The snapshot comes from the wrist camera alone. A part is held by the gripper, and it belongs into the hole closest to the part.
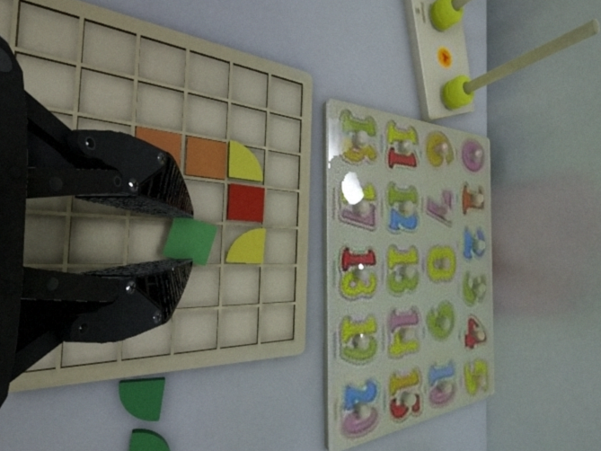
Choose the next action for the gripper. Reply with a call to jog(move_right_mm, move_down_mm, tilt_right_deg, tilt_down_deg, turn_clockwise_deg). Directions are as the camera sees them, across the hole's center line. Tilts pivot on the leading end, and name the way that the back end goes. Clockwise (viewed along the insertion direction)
jog(8.8, 2.5, -6, 1, -15)
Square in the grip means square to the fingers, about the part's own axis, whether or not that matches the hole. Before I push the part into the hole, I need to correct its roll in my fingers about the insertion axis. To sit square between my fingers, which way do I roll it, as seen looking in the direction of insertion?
Counterclockwise
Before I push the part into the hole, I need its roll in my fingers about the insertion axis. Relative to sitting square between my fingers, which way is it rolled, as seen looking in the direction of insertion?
Clockwise
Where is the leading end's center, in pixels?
[189, 240]
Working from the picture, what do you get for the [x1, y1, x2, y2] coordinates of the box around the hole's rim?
[178, 222, 222, 264]
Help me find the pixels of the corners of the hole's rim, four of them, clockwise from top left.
[180, 222], [222, 224], [220, 264], [178, 264]
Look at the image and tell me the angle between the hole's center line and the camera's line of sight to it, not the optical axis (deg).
7
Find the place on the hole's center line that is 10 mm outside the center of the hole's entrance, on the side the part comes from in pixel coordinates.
[203, 244]
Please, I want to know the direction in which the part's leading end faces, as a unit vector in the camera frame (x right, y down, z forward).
[-0.55, 0.04, 0.83]
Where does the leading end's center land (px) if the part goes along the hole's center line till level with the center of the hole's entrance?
[187, 240]
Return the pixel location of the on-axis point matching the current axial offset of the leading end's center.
[204, 244]
